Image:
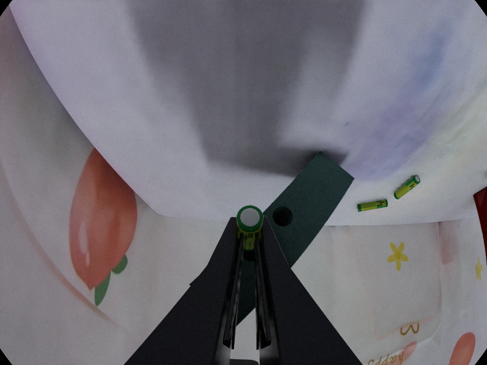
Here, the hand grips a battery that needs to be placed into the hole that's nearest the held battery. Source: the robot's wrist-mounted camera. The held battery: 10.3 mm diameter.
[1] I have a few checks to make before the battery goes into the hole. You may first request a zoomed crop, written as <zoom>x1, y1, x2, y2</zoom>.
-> <zoom>210, 190, 310, 290</zoom>
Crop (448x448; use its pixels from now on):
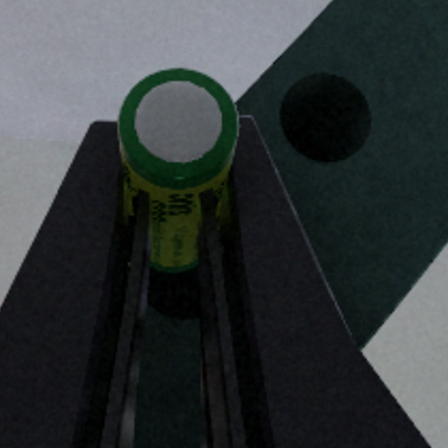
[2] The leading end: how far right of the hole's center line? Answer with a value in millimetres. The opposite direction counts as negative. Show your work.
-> Leading end at (172, 235), hole at (185, 269)
Gap along the axis ≈ 0.2 mm
Pushed straight in, it lands at (172, 236)
Its miss has a component of 12.6 px left
Scale that way ≈ 7.8 px/mm
Offset = 12.6 / 7.8 = 1.6 mm
Answer: -1.6
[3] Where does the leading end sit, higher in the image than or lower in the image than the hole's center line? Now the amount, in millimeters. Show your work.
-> Leading end at (172, 235), hole at (185, 269)
Gap along the axis ≈ 0.2 mm
Pushed straight in, it lands at (172, 236)
Its miss has a component of 33.5 px up in the image
Scale that way ≈ 7.57 px/mm
Offset = 33.5 / 7.57 = 4.4 mm
Answer: Higher, 4.4 mm
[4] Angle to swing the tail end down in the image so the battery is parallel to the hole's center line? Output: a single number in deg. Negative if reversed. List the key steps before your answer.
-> Leading end at (172, 235)
30 mm back along its center line: (176, 168)
If it were straight, that would be at (197, 175)
The difference has a component of 7.2 px up in the image
At about 9.82 px/mm, that's 7.2 / 9.82 = 0.7 mm
Its tail end leans asin(0.7 / 30) = 1° that way, so its leading end points down in the image
Answer: 1
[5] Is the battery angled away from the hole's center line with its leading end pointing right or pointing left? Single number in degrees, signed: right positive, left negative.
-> 4
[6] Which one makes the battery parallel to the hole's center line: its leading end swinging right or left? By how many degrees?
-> Left, 4 deg
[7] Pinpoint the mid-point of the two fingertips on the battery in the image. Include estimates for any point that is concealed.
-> (179, 173)
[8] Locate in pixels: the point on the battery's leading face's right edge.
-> (212, 235)
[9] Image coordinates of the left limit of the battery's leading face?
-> (132, 236)
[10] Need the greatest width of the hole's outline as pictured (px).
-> 102 px
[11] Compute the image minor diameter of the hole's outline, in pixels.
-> 98 px
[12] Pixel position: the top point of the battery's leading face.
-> (172, 198)
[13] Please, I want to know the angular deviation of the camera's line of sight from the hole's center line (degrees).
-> 11 deg
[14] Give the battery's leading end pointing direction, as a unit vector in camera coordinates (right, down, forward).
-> [0.01, 0.50, 0.87]
